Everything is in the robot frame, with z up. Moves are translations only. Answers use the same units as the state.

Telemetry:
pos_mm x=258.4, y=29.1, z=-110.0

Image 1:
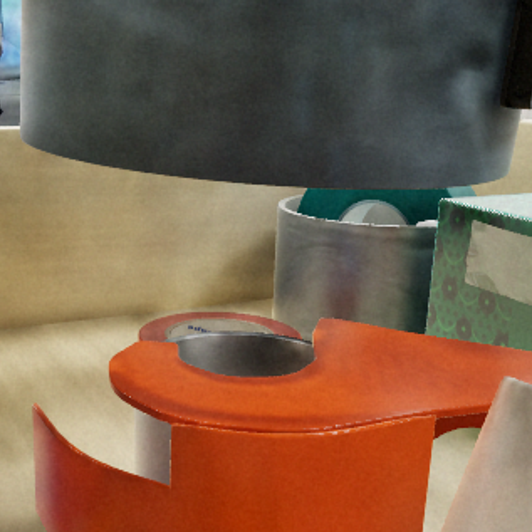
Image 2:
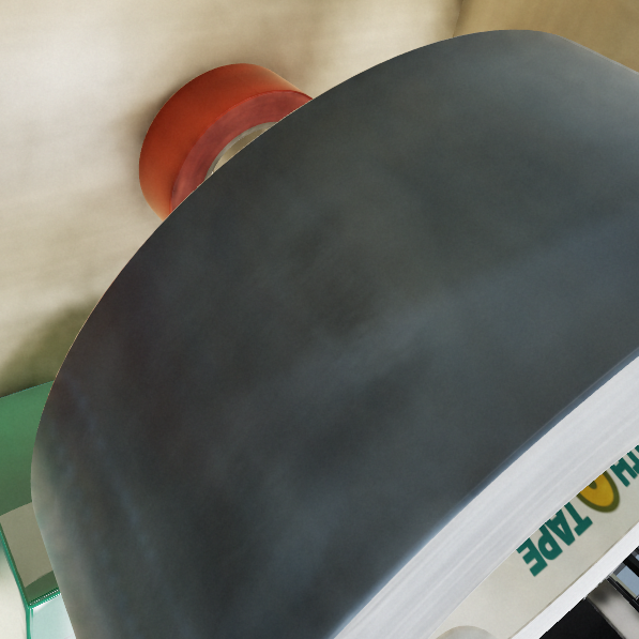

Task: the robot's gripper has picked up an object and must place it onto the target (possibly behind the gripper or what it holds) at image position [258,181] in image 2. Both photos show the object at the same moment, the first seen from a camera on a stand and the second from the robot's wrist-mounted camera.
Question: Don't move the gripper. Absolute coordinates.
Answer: x=258.4, y=29.1, z=-110.0

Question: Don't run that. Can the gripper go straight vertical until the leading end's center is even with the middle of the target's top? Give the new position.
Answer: x=258.4, y=29.1, z=-171.9
